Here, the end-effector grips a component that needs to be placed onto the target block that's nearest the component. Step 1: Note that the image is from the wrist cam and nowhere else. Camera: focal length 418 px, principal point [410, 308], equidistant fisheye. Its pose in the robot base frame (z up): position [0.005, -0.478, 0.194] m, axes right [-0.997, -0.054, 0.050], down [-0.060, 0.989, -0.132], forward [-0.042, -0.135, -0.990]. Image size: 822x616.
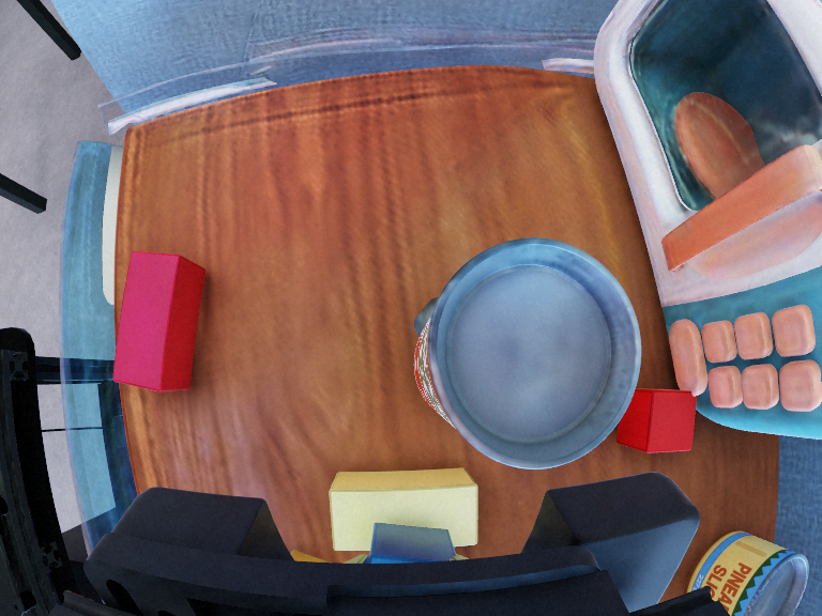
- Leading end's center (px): [407, 557]
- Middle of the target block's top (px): [404, 520]
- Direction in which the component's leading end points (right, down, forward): [-0.03, 0.09, 1.00]
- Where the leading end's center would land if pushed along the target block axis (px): [406, 548]

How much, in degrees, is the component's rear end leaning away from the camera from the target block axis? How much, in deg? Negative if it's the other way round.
2

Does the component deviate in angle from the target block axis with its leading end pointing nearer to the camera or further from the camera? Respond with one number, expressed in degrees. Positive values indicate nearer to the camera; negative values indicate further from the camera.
2

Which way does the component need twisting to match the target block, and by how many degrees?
Counterclockwise, 9°

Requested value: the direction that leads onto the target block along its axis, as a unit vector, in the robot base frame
[0.00, 0.00, -1.00]

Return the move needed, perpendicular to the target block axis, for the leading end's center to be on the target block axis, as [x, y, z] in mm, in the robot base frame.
[1.3, -13.3, 0.0]

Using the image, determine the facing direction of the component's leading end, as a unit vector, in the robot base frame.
[-0.02, -0.04, -1.00]

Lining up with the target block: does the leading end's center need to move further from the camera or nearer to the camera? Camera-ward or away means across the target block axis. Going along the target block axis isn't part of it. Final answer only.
Nearer

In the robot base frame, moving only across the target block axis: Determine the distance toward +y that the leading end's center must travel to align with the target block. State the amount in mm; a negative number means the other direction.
-13.3
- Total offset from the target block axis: 13.4 mm
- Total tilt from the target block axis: 3 deg
